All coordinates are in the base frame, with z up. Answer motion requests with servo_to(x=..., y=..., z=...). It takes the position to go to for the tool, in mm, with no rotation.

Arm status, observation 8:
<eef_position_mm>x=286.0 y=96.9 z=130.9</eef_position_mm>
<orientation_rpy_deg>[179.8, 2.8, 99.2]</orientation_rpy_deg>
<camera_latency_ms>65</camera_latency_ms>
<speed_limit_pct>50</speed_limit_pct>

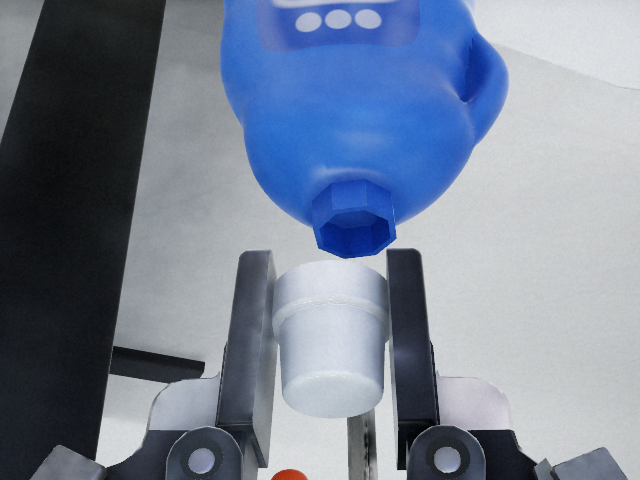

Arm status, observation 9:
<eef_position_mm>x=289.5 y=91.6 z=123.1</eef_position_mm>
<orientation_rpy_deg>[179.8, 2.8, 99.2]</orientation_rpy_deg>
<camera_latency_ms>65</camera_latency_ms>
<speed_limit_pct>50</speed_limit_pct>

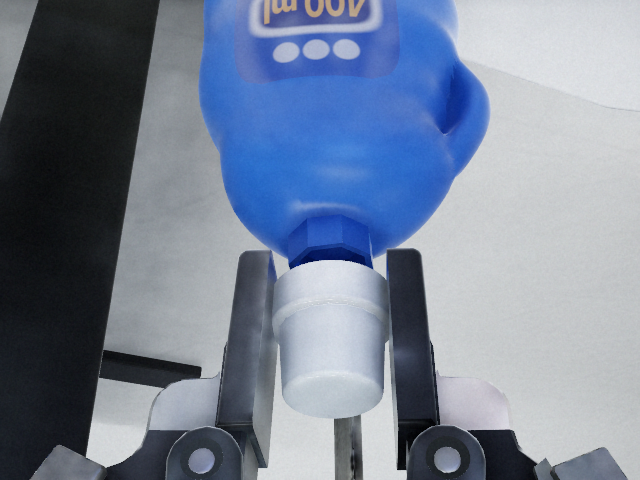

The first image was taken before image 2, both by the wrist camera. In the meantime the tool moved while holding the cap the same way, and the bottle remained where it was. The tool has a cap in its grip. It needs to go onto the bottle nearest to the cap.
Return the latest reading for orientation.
[179.8, 2.8, 99.2]
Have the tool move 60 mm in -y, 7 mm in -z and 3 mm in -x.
servo_to(x=286.5, y=31.6, z=116.1)
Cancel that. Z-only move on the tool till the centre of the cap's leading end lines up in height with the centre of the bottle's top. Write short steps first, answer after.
Now at x=289.5 y=91.6 z=123.1
Move by x=0.0 y=0.0 z=-12.3
x: 289.5 + 0.0 = 289.5
y: 91.6 + 0.0 = 91.6
z: 123.1 - 12.3 = 110.8
Answer: servo_to(x=289.5, y=91.6, z=110.8)
